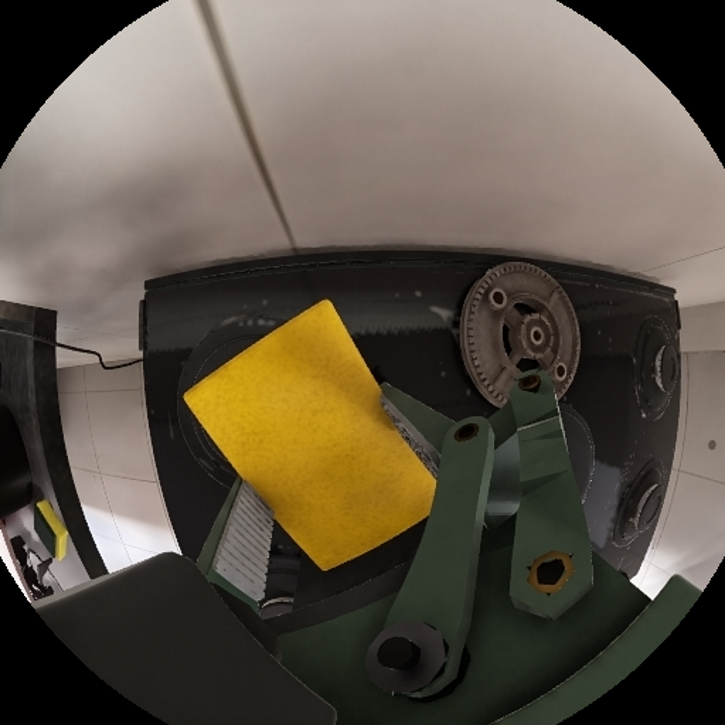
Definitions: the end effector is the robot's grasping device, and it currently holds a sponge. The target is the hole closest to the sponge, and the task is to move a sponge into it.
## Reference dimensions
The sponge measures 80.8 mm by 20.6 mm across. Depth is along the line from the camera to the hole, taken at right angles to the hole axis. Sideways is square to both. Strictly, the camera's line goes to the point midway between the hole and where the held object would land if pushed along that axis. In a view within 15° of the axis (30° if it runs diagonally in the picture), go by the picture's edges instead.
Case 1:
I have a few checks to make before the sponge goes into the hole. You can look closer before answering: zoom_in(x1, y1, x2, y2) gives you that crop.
zoom_in(110, 300, 490, 680)
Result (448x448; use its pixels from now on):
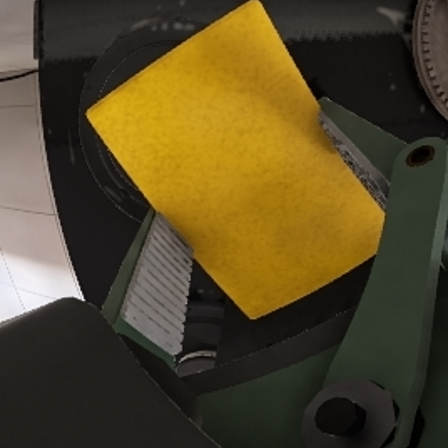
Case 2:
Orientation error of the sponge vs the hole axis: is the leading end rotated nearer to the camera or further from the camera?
Further
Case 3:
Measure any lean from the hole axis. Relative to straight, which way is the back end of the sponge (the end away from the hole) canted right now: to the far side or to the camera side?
Camera side
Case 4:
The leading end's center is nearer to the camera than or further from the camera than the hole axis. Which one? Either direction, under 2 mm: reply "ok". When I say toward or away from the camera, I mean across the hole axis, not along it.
Further
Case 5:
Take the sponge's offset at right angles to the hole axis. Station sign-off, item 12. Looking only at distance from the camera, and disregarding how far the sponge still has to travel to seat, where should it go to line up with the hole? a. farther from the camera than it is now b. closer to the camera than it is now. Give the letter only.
b
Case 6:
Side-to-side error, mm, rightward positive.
10.0 mm
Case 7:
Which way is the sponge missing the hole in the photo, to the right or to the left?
It's missing it to the right.
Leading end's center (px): [322, 273]
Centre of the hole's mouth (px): [338, 321]
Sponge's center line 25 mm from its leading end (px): [294, 238]
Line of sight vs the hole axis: 49.6°
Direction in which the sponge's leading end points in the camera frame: [0.52, 0.85, 0.12]
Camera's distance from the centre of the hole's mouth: 17.5 cm
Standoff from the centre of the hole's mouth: 24.8 mm
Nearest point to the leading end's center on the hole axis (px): [310, 292]
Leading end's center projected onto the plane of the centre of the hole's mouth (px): [348, 303]
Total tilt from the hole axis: 5.1°
